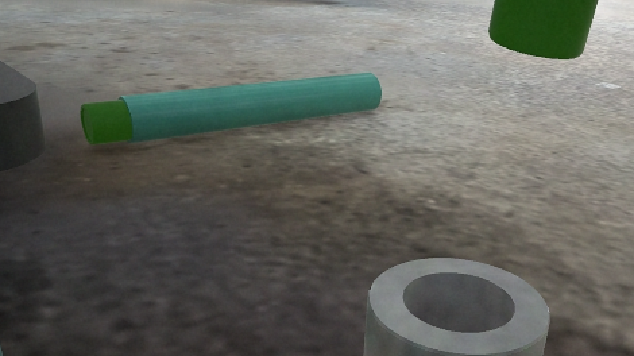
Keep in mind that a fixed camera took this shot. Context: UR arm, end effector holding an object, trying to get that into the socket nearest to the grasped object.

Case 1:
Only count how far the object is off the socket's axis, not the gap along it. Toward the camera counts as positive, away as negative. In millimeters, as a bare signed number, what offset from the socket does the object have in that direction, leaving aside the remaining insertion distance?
-20.6
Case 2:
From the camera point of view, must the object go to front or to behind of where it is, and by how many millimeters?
To front, 20.6 mm
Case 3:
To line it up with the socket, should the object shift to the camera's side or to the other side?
the camera's side
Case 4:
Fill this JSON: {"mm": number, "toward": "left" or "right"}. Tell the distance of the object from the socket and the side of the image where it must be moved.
{"mm": 7.6, "toward": "left"}
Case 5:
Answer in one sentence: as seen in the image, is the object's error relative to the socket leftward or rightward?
Its error is rightward.
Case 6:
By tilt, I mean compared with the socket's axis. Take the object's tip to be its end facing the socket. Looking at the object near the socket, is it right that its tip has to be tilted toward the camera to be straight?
Yes
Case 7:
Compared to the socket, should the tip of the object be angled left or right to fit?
Right.
